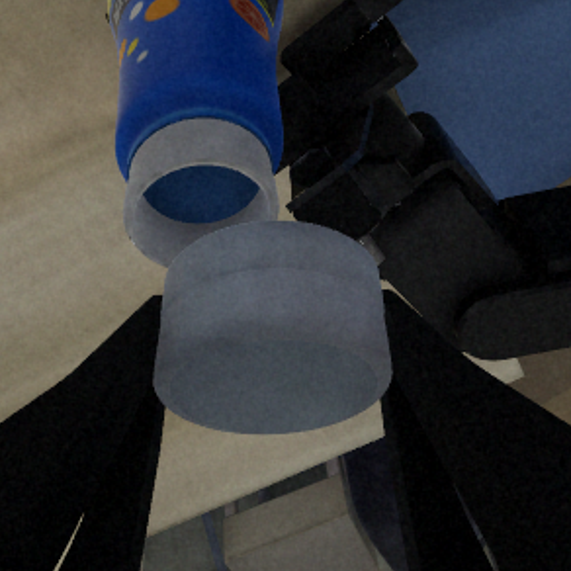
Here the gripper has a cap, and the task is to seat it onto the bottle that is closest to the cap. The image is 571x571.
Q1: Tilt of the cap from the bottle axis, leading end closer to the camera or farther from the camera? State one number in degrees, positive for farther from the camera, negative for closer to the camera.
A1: -11

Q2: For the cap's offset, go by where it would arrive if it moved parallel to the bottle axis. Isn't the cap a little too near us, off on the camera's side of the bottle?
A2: Yes

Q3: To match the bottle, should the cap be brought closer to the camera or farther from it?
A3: Farther

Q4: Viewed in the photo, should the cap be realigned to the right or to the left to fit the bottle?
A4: Left

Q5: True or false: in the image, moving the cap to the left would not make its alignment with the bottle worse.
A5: True
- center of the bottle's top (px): [202, 218]
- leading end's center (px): [273, 283]
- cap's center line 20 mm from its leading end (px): [274, 390]
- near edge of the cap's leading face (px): [269, 218]
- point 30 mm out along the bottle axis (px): [205, 329]
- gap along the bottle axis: 24.2 mm
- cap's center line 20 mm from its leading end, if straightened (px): [287, 377]
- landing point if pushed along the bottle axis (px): [261, 201]
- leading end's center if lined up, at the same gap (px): [204, 304]
